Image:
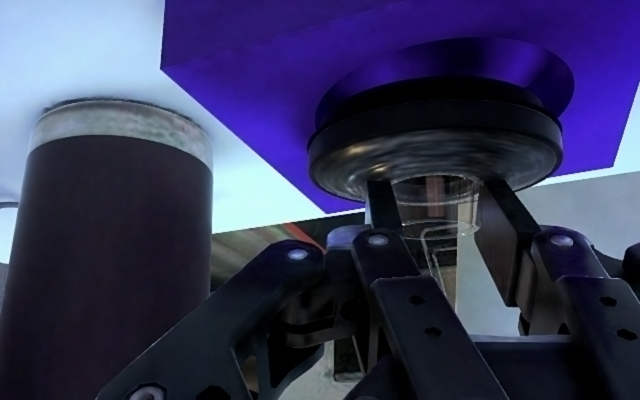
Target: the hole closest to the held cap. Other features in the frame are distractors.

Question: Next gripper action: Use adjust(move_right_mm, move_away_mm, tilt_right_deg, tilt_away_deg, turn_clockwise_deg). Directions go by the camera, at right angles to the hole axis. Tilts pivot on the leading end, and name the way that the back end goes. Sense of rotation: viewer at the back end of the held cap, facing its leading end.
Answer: adjust(4.1, 3.6, 4, -4, 0)
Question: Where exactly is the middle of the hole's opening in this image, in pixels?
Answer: [439, 116]
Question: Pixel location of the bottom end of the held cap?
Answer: [428, 128]
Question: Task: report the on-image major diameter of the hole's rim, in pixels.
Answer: 262
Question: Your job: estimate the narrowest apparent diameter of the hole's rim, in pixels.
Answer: 124
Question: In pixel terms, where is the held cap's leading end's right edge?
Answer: [543, 117]
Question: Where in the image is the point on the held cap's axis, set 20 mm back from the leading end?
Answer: [431, 188]
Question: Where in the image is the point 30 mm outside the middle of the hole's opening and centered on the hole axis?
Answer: [450, 201]
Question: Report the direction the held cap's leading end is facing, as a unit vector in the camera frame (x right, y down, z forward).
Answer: [0.00, -0.96, 0.27]
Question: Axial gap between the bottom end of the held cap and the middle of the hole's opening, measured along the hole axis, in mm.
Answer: 5.8 mm
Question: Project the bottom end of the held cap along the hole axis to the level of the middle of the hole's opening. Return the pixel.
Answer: [426, 113]
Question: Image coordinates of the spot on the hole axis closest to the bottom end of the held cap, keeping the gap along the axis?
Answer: [441, 132]
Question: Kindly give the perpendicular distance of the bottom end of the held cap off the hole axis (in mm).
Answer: 5.5
